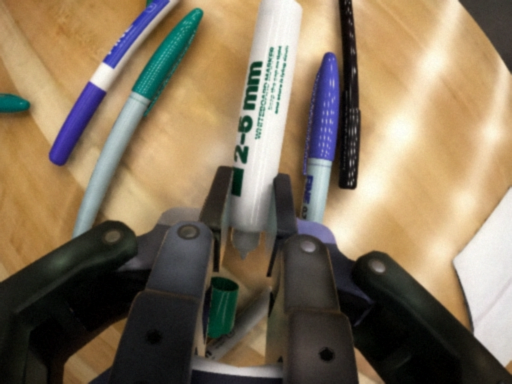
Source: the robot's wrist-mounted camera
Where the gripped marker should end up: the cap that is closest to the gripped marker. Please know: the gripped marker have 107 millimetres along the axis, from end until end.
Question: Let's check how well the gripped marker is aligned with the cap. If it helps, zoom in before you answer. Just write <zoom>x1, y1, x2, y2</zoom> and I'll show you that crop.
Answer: <zoom>140, 150, 300, 310</zoom>
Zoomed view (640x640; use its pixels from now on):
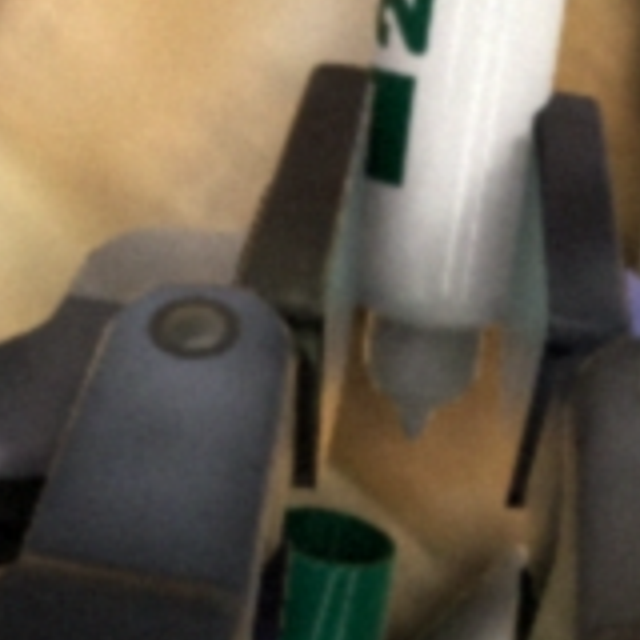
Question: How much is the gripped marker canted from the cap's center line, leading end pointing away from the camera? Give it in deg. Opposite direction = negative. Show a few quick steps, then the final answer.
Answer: If it were straight, the gripped marker would be seen about 71° from end-on
It's seen about 64° from end-on
Its rear end leans 71 - 64 = 7° towards the camera, so its leading end points away from the camera
Answer: 7
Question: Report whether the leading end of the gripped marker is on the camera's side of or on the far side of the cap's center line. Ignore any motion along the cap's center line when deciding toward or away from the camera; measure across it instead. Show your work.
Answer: Leading end at [411, 438], cap at [331, 536]
Gap along the axis ≈ 14.9 mm
Pushed straight in, it lands at [380, 560]
Its miss has a component of 12.2 px towards the camera
Scale that way ≈ 3.79 px/mm
Offset = 12.2 / 3.79 = 3.2 mm
Answer: camera's side
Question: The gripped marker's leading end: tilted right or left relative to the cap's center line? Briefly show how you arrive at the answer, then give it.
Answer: Leading end at [411, 438]
30 mm back along its center line: [453, 161]
If it were straight, that would be at [481, 162]
The difference has a component of 28.1 px left
At about 10.09 px/mm, that's 28.1 / 10.09 = 2.8 mm
Its rear end leans asin(2.8 / 30) = 5° that way, so its leading end points right
Answer: right
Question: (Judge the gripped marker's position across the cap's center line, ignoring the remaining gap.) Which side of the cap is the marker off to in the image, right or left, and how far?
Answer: Right, 5.9 mm
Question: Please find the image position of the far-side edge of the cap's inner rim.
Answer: [338, 512]
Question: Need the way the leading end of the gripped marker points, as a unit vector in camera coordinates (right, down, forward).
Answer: [-0.15, 0.97, 0.19]
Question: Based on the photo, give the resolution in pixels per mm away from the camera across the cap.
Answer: 3.7
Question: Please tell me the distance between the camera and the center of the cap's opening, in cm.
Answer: 11.7 cm
